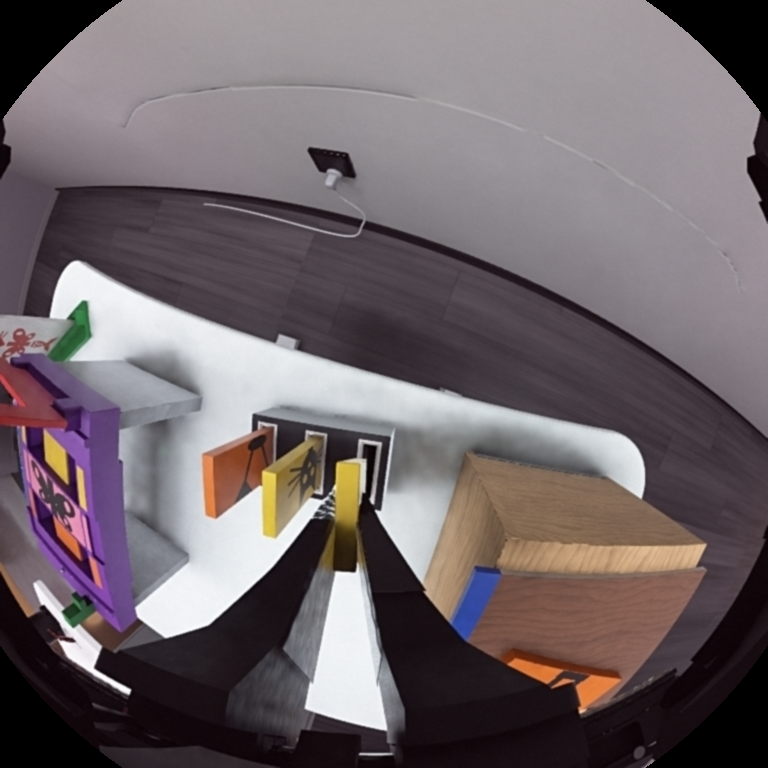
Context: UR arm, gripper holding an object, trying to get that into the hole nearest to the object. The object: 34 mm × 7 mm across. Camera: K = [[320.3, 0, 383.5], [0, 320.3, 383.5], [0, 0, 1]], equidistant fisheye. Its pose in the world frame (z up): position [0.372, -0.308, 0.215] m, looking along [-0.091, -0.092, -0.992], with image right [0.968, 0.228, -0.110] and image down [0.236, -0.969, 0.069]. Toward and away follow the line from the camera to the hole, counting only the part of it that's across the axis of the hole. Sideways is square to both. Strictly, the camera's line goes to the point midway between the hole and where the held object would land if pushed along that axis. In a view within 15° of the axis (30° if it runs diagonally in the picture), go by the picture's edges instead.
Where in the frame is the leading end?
(359, 487)
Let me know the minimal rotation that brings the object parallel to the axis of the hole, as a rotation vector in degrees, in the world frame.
[18, -4, 0]
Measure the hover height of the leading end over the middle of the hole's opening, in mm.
15.5 mm
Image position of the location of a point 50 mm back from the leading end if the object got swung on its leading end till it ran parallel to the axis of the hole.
(338, 530)
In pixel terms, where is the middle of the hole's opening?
(366, 472)
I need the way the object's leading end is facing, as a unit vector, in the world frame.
[-0.07, -0.31, -0.95]
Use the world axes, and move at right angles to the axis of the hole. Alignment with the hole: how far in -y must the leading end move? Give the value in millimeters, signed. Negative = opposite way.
-4.2
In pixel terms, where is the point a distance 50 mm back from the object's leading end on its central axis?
(354, 499)
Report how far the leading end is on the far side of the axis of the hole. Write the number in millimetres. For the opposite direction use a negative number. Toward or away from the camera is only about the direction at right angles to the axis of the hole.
4.3
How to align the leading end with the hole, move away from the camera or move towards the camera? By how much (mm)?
towards, 4.3 mm
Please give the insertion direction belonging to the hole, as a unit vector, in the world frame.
[0.00, 0.00, -1.00]
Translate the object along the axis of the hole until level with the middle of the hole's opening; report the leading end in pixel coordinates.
(363, 478)
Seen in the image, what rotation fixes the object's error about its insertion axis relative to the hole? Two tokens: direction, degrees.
clockwise 5
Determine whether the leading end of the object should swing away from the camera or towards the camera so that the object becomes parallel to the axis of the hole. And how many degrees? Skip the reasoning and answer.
towards, 19°
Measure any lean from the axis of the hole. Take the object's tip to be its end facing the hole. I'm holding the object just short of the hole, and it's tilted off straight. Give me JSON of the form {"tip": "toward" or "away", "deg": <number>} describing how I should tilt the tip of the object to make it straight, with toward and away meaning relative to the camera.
{"tip": "toward", "deg": 19}
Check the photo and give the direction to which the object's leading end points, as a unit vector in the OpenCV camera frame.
[-0.03, 0.22, 0.98]
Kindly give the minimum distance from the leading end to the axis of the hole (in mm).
4.3 mm
